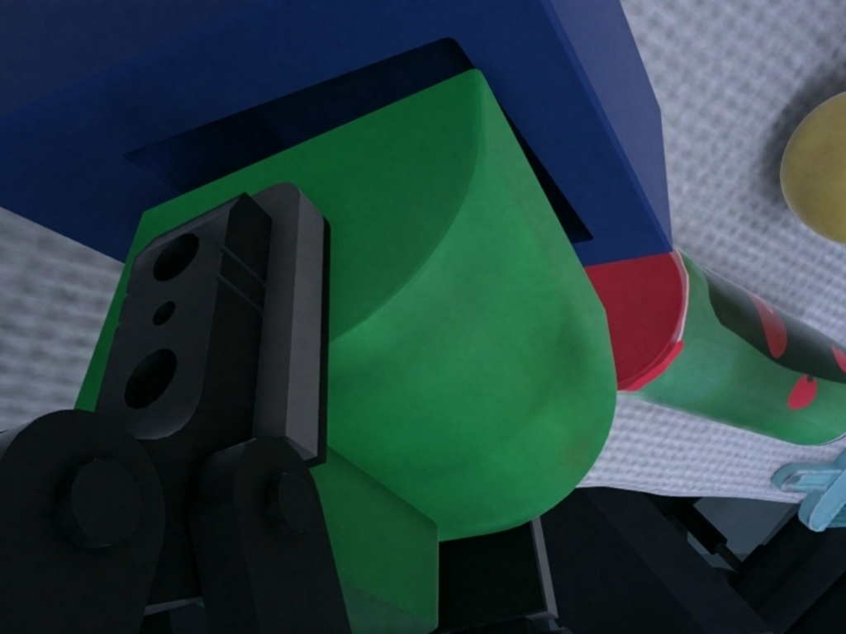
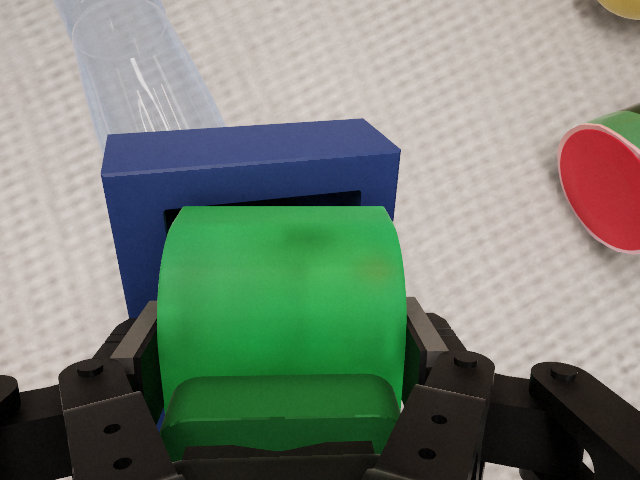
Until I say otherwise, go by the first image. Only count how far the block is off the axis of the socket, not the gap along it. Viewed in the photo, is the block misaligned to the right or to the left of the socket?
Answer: Right
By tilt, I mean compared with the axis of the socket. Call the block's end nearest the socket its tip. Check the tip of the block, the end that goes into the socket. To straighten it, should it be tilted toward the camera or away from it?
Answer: Toward the camera
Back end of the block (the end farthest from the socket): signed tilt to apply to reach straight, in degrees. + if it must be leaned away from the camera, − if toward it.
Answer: 16°
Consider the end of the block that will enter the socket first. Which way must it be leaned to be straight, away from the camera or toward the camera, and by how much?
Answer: Toward the camera, 16°
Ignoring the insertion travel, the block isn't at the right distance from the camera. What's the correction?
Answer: Bring it closer to the camera.
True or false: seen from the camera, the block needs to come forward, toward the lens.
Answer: True
